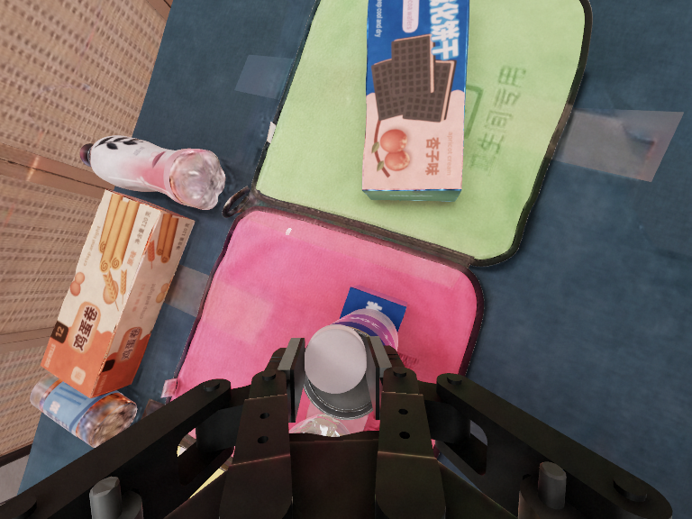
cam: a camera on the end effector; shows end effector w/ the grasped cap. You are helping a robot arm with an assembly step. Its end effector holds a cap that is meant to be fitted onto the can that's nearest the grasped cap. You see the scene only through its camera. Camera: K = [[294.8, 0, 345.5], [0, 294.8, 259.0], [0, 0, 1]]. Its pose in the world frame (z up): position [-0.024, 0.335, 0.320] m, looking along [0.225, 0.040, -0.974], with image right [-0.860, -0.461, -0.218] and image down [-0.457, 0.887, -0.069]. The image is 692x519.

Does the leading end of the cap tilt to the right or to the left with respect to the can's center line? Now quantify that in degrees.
13 degrees left
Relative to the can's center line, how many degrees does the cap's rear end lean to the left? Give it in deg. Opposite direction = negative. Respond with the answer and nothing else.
-13
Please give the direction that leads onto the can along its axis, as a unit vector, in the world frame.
[0.00, 0.00, -1.00]
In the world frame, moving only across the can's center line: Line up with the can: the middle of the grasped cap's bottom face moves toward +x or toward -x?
-x
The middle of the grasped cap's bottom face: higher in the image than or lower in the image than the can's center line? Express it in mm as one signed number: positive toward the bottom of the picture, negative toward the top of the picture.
-11
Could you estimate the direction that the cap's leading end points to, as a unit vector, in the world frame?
[0.21, 0.09, -0.97]
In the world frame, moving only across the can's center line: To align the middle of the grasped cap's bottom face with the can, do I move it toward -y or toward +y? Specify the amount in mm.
9 mm +y
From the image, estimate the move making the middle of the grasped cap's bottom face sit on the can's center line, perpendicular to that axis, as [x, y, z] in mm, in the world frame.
[-7.7, 8.7, 0.0]
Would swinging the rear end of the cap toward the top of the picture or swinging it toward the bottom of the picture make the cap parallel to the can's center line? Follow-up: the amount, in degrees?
1 degree up
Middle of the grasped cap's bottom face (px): [336, 353]
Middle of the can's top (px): [343, 371]
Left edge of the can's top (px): [307, 369]
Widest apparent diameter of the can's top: 79 px
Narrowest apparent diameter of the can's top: 72 px
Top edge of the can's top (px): [343, 332]
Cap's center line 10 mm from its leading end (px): [335, 359]
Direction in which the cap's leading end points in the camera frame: [-0.01, 0.05, 1.00]
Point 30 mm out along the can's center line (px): [329, 390]
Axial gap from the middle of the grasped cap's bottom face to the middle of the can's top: 7 mm
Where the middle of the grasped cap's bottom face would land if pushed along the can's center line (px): [339, 351]
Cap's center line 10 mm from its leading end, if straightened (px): [331, 358]
